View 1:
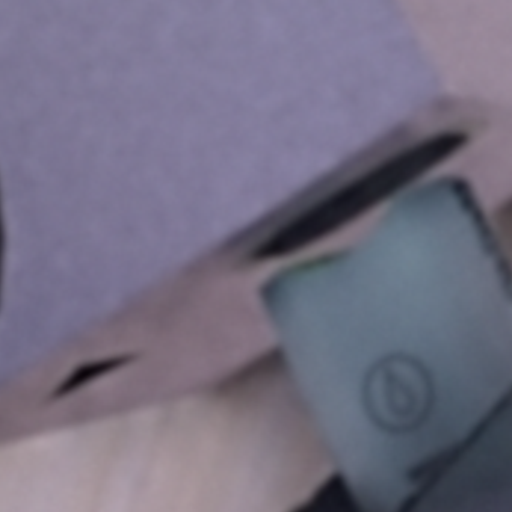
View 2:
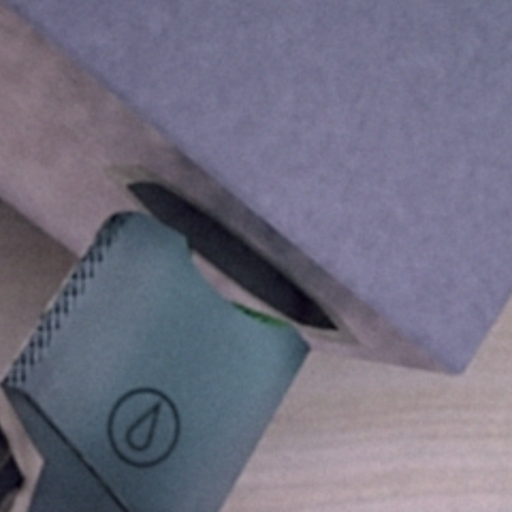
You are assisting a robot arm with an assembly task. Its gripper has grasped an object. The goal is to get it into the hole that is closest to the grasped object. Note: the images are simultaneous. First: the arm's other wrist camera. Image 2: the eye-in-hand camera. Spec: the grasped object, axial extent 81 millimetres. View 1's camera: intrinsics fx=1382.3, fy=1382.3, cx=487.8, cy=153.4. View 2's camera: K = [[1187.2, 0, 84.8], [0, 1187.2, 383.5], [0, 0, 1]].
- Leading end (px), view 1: (363, 236)
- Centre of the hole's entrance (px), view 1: (360, 197)
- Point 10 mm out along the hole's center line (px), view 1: (405, 282)
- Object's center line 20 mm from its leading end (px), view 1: (448, 412)
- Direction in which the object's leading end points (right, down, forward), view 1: [-0.44, -0.85, 0.28]
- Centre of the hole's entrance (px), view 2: (232, 258)
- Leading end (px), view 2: (209, 283)
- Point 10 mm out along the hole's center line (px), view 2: (179, 340)
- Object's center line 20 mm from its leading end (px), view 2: (106, 453)
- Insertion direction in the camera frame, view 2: [0.55, -0.83, 0.09]
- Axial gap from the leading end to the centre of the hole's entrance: 3.8 mm
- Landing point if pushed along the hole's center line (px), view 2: (230, 251)
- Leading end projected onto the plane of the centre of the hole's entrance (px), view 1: (346, 203)
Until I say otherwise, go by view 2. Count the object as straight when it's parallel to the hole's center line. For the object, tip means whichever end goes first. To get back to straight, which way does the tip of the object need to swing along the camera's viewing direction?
Toward the camera
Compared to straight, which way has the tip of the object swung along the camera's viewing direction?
Away from the camera
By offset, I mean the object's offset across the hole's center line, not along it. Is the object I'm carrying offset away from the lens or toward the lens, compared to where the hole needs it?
It's offset toward the lens.
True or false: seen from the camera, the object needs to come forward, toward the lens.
False
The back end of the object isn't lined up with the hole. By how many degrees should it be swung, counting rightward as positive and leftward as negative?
-1.9°
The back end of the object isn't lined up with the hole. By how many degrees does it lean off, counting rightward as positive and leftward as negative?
+1.9°
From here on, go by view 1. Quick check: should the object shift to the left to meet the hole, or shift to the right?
It should shift to the right.
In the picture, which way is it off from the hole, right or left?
left
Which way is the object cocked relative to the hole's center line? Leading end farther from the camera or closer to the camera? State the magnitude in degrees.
Farther, 4.9 degrees
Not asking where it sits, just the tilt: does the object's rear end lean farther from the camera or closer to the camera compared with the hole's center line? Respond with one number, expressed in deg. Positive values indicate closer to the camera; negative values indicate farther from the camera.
4.9
